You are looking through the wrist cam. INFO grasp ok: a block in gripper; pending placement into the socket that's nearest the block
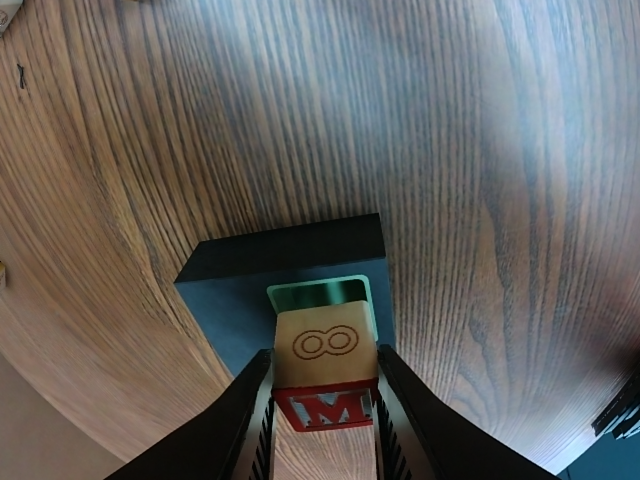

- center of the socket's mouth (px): (325, 317)
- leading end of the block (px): (329, 334)
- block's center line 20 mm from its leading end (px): (331, 382)
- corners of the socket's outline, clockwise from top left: (269, 289), (363, 277), (374, 340), (294, 347)
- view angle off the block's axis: 50°
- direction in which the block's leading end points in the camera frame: [-0.02, -0.55, 0.84]
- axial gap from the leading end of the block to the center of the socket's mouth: 7.1 mm
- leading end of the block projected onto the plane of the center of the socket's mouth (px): (330, 320)
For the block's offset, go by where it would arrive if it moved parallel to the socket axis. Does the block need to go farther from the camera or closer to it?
Closer to the camera, by 1.4 mm.
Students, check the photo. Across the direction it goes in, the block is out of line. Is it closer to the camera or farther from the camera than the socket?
Farther
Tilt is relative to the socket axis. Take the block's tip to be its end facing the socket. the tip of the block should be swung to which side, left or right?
right
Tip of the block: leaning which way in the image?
Left
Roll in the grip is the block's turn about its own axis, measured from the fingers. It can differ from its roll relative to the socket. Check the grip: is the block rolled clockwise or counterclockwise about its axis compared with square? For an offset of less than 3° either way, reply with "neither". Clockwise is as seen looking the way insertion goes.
counterclockwise
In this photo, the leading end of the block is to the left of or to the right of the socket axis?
right
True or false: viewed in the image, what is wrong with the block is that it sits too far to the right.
True
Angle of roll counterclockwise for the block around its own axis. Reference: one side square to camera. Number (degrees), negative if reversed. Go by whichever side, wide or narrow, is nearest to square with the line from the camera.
8
